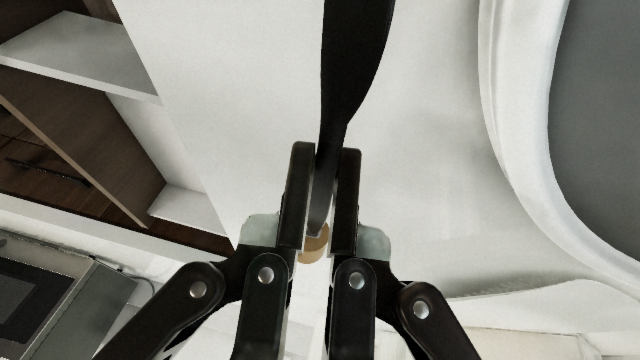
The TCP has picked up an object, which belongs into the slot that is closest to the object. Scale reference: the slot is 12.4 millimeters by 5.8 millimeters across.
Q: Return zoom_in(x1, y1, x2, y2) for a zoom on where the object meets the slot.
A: zoom_in(270, 170, 370, 270)
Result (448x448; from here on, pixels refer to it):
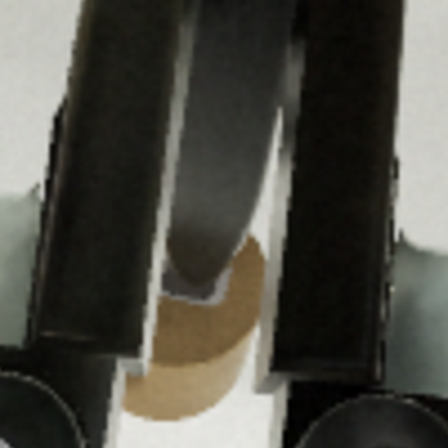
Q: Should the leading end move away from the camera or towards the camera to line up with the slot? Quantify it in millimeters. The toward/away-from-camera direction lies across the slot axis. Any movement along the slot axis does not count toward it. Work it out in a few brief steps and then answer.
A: Leading end at [195, 276], slot at [175, 275]
Gap along the axis ≈ 1.6 mm
Pushed straight in, it lands at [194, 280]
Its miss has a component of 1.7 px towards the camera
Scale that way ≈ 6.47 px/mm
Offset = 1.7 / 6.47 = 0.3 mm
Final answer: 0.3 mm away
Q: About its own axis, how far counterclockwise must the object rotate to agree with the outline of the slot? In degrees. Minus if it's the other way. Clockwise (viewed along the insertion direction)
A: +1
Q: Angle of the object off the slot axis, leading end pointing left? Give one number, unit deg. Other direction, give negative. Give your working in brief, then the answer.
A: Leading end at [195, 276]
50 mm back along its center line: [221, 98]
If it were straight, that would be at [230, 95]
The difference has a component of 8.1 px left
At about 9.22 px/mm, that's 8.1 / 9.22 = 0.9 mm
Its tail end leans asin(0.9 / 50) = 1° that way, so its leading end points right
Final answer: -1
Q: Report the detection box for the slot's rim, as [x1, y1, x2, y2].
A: [133, 247, 220, 299]
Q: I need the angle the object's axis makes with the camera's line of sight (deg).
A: 22
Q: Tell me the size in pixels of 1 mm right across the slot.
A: 6.9
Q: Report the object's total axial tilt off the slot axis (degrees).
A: 1
